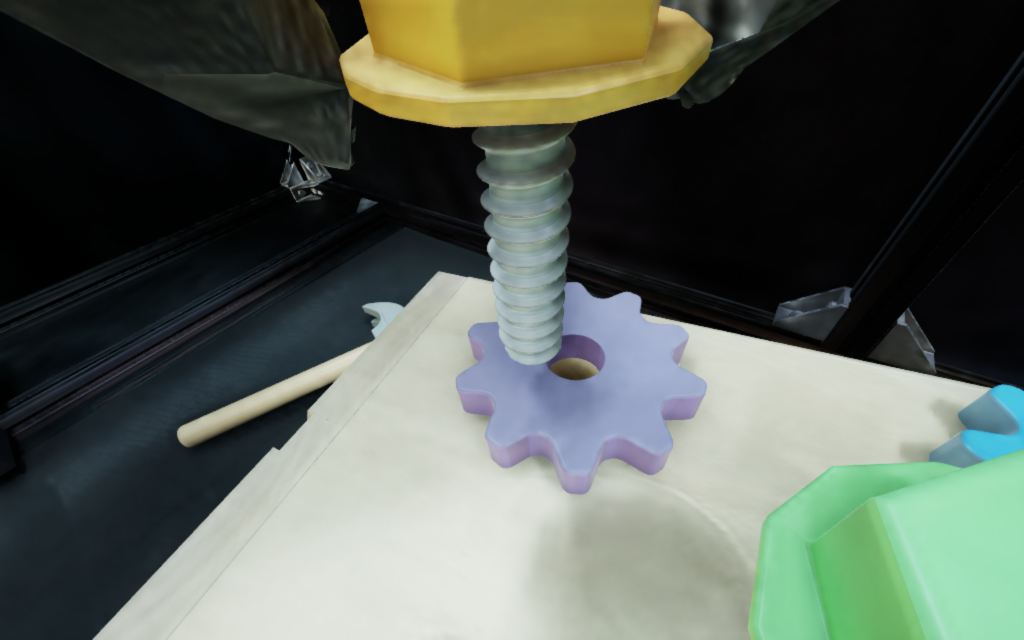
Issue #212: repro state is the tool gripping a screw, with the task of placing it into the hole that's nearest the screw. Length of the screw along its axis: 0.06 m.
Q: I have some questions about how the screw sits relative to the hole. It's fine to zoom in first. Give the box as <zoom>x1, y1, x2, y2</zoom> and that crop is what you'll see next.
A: <zoom>340, 60, 770, 490</zoom>
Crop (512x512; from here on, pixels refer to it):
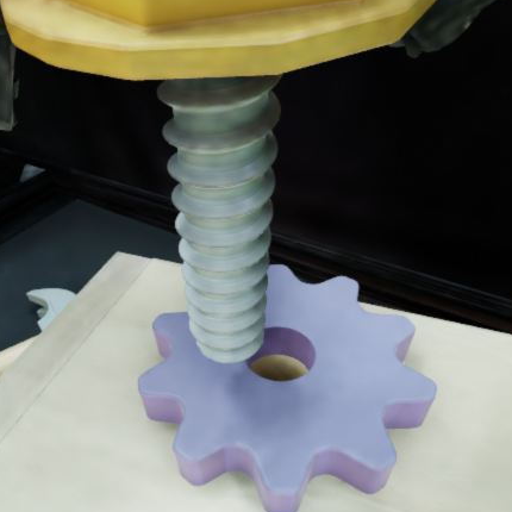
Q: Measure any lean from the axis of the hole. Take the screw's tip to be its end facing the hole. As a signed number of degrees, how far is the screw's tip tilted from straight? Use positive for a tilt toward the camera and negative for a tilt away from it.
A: -5°
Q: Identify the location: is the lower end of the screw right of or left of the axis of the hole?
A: left
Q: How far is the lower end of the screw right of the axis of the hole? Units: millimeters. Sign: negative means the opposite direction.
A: -8.6
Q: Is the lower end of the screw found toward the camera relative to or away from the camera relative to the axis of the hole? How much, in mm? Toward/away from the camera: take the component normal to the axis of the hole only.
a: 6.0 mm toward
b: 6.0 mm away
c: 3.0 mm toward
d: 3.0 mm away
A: a
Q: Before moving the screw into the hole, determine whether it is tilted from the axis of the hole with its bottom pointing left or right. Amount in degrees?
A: left, 2 deg
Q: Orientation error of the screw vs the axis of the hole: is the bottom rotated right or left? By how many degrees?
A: left, 2 deg
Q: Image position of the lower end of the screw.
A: x=229, y=337
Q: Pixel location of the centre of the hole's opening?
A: x=279, y=351
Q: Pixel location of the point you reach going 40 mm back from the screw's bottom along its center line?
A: x=223, y=84
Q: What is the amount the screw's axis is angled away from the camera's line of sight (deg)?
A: 37 deg
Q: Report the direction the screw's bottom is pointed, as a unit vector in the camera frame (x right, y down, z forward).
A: [0.06, 0.65, 0.76]
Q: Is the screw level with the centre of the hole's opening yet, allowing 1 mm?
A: no
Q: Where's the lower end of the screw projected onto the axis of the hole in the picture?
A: x=280, y=311
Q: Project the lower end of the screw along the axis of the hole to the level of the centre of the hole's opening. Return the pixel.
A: x=232, y=377
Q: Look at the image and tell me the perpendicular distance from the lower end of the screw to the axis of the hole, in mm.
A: 10.5 mm
